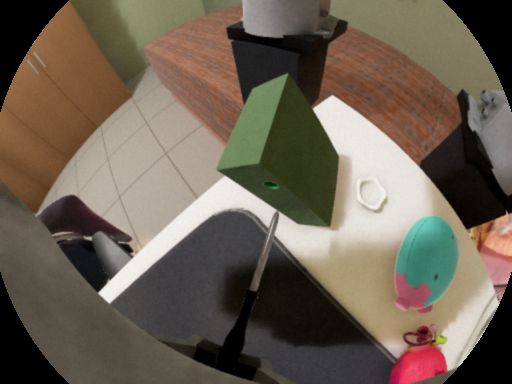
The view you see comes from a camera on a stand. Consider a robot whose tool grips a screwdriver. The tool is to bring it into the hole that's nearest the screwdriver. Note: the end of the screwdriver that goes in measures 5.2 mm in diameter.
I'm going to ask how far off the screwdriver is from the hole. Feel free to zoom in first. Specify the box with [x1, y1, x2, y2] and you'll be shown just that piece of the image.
[210, 140, 340, 270]
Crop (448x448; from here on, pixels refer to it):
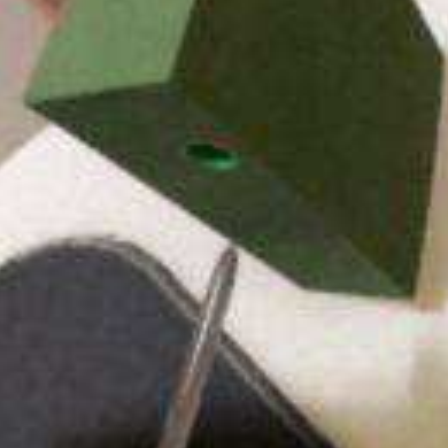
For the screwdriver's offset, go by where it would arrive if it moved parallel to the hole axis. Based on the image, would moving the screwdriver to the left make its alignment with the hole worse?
No
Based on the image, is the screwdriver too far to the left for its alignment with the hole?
No
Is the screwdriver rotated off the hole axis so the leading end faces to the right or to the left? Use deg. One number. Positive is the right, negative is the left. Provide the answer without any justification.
1
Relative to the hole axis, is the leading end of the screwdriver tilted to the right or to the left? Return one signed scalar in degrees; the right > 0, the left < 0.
1
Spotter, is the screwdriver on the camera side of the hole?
No
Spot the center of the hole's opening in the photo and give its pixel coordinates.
(210, 156)
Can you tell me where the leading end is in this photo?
(233, 242)
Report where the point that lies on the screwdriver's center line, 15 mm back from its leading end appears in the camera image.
(199, 356)
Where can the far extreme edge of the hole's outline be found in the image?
(208, 165)
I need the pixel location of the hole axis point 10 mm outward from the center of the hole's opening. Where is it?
(189, 229)
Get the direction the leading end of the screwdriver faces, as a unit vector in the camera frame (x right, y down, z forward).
[0.30, -0.91, 0.29]
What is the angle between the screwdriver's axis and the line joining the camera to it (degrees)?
76
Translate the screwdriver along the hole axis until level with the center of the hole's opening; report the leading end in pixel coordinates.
(250, 176)
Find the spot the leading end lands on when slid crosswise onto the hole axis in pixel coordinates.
(191, 223)
